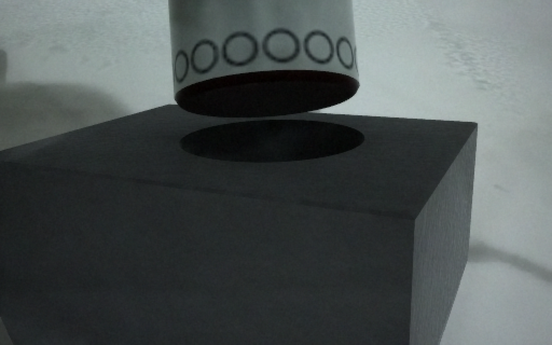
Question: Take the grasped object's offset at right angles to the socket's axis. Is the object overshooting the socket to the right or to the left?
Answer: left
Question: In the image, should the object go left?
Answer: No
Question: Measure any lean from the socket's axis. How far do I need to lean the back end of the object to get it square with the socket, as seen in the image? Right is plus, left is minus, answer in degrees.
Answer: 2°
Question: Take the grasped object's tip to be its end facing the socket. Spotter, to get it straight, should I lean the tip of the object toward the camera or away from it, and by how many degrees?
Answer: Away from the camera, 21°
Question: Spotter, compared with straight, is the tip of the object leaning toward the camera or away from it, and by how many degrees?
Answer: Toward the camera, 21°
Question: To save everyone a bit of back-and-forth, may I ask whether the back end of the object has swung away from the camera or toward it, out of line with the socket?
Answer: Away
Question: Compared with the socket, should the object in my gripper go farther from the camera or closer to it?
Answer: It should go farther from the camera.
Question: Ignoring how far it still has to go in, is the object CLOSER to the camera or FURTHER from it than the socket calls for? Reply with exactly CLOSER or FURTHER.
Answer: CLOSER
